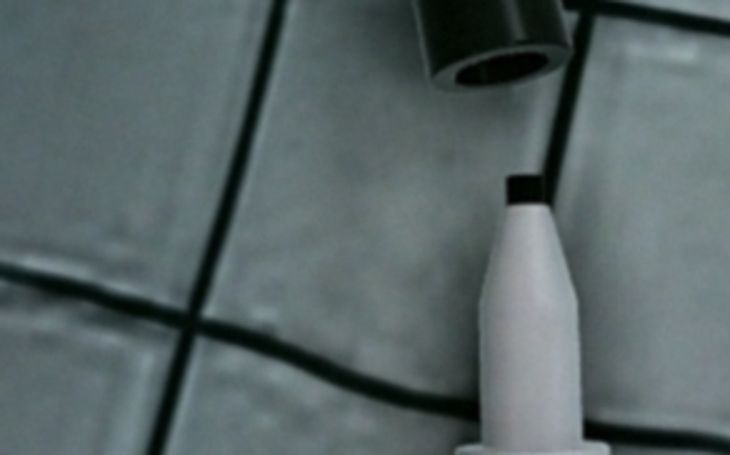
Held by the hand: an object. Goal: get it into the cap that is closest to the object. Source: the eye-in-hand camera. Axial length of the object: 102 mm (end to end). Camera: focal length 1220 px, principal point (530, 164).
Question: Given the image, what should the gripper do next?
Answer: Swing the object's tail end 11° right, pivoting on its leading end. Shift the object 1.7 mm away from the camera. Then guide it straight in.
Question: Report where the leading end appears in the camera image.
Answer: (524, 176)
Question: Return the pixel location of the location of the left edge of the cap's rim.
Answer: (454, 80)
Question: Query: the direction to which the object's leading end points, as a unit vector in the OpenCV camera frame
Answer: [-0.03, -0.99, 0.16]
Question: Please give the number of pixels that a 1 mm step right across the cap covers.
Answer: 9.4
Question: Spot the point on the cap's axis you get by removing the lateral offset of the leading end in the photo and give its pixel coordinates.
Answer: (525, 179)
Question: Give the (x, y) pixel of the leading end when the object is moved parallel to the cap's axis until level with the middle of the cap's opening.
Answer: (500, 65)
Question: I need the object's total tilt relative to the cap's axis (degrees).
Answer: 11°
